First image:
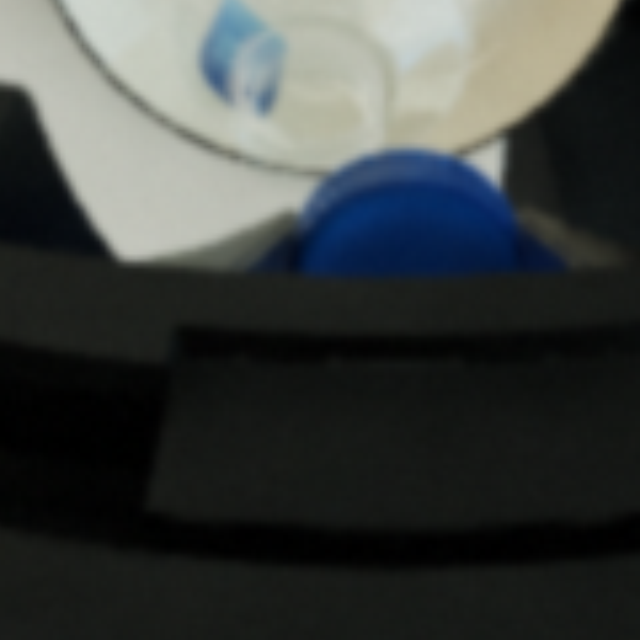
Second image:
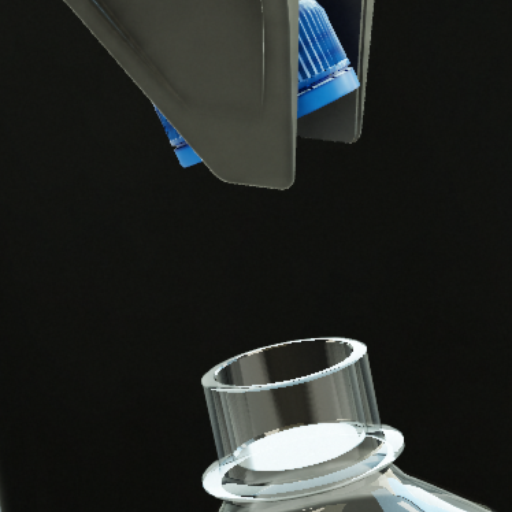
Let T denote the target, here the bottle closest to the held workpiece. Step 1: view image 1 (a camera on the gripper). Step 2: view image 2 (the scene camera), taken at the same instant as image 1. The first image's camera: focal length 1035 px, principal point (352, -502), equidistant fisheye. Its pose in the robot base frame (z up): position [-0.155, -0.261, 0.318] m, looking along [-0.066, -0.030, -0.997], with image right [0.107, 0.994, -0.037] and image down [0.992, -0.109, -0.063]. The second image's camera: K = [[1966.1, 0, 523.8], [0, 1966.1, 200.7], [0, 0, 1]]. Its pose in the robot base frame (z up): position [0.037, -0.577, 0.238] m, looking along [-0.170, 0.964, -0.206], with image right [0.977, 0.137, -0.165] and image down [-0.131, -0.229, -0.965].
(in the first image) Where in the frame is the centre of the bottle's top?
(305, 133)
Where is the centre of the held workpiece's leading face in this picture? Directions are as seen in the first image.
(405, 245)
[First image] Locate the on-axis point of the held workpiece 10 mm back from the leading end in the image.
(406, 271)
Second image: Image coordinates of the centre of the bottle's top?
(283, 361)
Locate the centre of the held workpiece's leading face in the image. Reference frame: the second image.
(271, 126)
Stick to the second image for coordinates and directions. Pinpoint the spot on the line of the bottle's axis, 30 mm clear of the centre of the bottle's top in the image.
(247, 179)
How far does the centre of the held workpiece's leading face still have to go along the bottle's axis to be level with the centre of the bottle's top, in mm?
35.2 mm
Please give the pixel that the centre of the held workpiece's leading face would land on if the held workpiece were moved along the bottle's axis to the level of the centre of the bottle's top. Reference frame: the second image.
(312, 330)
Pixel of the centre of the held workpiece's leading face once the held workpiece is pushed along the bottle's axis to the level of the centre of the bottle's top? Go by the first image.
(404, 128)
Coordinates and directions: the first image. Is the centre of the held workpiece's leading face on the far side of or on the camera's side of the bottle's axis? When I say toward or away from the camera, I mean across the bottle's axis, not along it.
Camera's side
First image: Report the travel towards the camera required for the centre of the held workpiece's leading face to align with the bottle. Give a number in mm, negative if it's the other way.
-2.3
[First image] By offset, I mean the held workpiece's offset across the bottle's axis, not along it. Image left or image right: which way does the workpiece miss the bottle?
Image right
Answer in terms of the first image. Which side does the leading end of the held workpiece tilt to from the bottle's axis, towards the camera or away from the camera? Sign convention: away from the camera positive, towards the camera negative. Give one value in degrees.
+15
